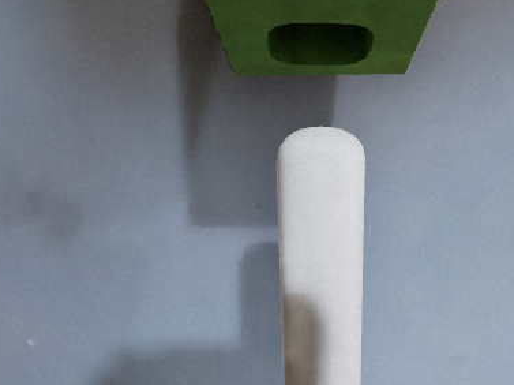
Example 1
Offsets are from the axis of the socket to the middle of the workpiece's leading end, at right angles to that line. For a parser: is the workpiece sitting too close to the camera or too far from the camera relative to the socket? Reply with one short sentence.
It is too far from the camera.
